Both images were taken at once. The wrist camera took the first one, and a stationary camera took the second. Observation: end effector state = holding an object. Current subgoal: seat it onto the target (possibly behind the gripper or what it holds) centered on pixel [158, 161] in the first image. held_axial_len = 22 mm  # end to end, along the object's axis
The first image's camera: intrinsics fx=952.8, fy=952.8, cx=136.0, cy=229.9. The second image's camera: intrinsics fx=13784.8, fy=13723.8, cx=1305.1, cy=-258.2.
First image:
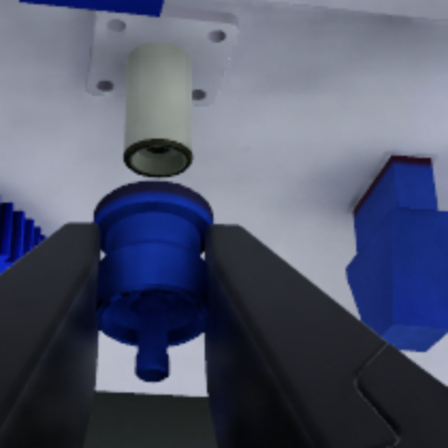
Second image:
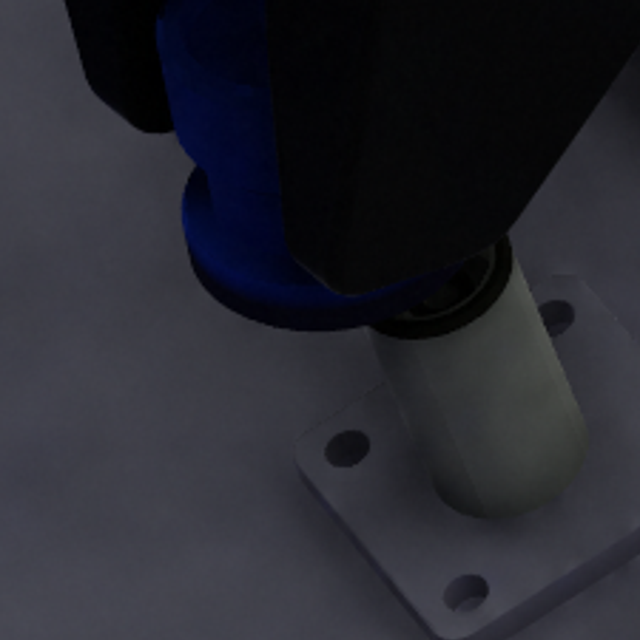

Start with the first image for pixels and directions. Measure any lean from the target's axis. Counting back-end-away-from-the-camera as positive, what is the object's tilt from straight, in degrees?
-10 degrees

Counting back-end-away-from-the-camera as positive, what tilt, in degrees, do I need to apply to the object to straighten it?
10 degrees

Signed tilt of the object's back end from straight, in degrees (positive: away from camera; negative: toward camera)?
-10°

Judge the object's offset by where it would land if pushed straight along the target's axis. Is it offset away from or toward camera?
Away

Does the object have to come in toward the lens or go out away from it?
in
